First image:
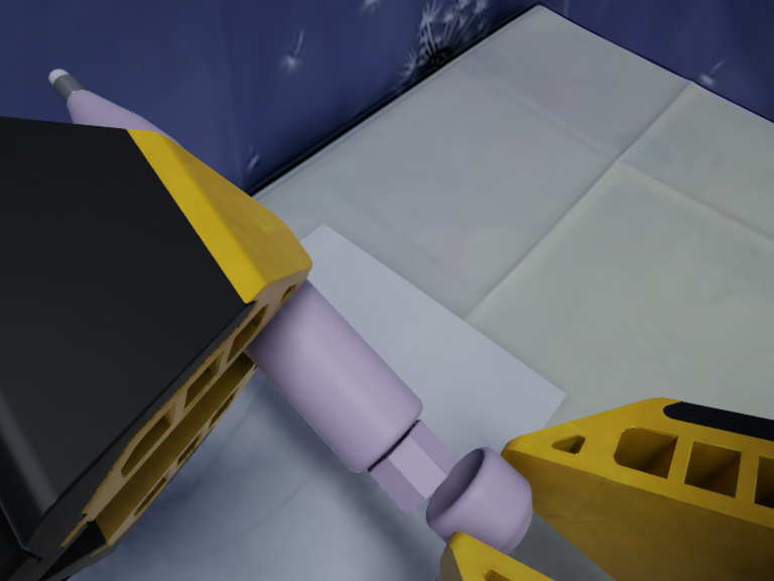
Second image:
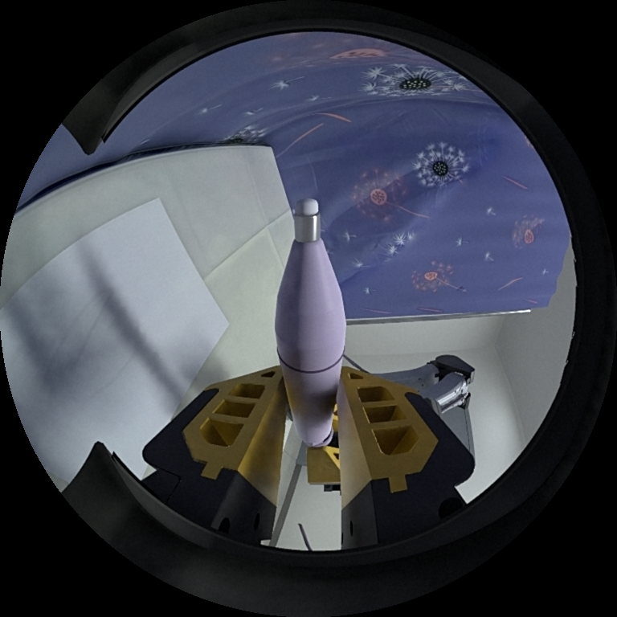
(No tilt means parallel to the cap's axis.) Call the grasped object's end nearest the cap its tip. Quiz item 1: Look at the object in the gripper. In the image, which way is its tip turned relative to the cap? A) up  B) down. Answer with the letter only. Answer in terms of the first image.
B

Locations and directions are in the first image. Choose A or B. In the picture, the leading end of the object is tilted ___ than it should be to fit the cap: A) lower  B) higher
A

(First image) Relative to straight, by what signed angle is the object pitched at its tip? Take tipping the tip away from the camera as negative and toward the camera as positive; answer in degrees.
+2°

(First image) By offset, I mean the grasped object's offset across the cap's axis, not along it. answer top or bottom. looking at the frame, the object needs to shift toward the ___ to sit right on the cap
top

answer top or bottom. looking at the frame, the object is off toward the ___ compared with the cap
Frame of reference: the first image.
bottom
